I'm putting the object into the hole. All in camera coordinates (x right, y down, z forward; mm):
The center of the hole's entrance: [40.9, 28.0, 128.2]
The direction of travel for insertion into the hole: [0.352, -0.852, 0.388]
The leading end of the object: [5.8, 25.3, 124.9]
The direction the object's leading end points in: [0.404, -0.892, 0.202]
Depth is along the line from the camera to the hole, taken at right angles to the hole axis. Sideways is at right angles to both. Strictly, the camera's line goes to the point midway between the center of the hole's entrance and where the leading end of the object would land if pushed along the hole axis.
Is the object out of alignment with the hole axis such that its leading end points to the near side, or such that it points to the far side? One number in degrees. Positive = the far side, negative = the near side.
-10
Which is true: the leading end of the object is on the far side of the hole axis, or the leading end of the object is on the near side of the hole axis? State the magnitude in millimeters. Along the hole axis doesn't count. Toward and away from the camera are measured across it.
Near side, 7.3 mm
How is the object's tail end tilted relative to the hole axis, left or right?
Left
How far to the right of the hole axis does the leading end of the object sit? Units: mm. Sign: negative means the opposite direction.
-32.7
